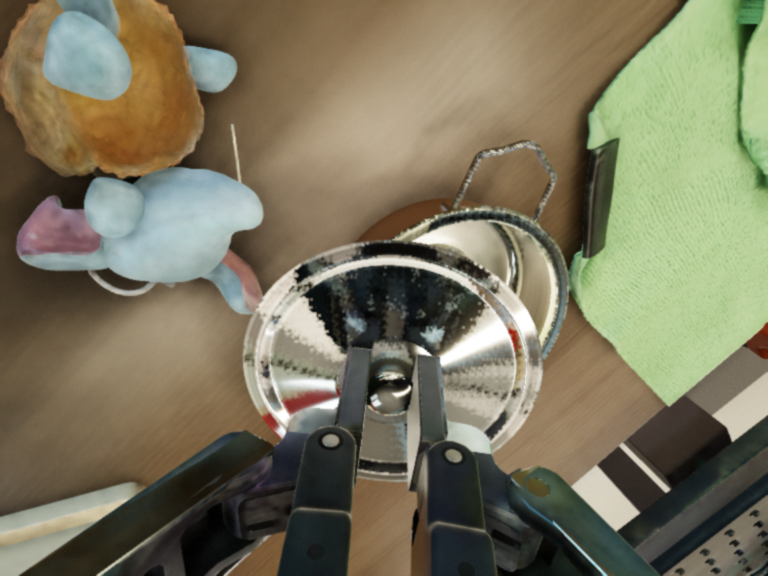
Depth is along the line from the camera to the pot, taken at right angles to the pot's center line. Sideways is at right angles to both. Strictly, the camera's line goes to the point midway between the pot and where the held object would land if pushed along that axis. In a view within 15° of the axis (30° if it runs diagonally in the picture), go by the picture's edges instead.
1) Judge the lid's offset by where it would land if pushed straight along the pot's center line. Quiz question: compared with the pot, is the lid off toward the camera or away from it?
Toward it
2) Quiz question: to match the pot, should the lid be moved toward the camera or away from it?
Away from it
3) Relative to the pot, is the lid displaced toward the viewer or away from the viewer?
Toward the viewer
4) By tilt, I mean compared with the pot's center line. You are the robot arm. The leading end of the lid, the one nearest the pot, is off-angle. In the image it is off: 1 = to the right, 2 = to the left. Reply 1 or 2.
1
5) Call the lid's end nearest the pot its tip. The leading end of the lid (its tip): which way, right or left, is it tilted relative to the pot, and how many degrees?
Right, 18°
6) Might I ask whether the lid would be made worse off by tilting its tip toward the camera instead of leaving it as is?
No
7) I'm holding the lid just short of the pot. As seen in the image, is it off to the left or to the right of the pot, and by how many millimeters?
To the left, 28 mm
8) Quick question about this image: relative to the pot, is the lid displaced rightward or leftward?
It's displaced leftward.
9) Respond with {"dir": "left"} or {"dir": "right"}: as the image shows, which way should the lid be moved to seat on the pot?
{"dir": "right"}
